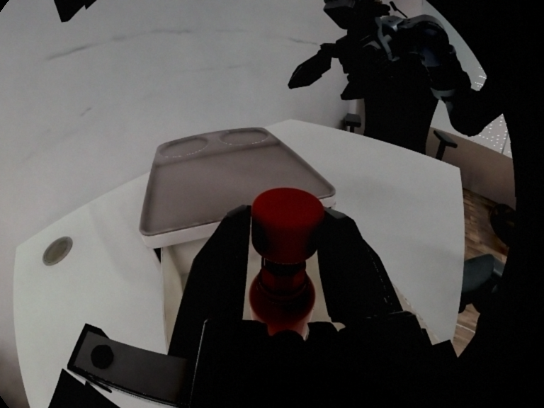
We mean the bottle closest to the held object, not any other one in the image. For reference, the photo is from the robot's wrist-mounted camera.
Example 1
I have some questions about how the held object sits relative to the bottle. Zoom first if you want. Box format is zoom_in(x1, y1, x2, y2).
zoom_in(220, 190, 360, 330)
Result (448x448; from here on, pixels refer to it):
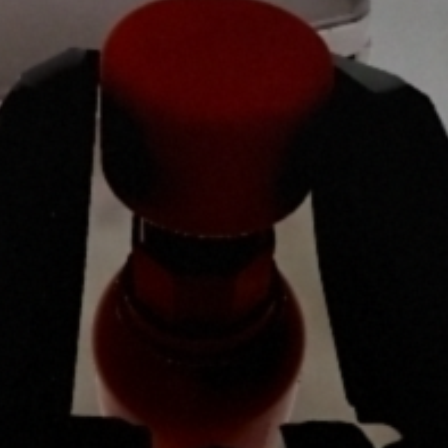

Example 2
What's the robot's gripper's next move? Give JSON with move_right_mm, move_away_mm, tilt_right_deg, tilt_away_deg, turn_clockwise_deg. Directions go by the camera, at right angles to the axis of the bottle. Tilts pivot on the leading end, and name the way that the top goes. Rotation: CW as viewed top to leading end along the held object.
{"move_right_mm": -0.3, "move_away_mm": 5.5, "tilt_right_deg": -3, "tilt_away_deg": -2, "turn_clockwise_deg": 0}

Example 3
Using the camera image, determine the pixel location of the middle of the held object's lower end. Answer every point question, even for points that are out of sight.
(208, 160)

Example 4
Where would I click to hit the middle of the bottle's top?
(203, 219)

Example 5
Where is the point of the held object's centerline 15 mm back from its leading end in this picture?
(216, 75)

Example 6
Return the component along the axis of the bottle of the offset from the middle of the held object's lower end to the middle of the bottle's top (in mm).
19

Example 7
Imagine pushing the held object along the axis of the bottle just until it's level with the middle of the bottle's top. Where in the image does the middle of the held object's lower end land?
(204, 244)

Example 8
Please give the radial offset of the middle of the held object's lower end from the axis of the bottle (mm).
5
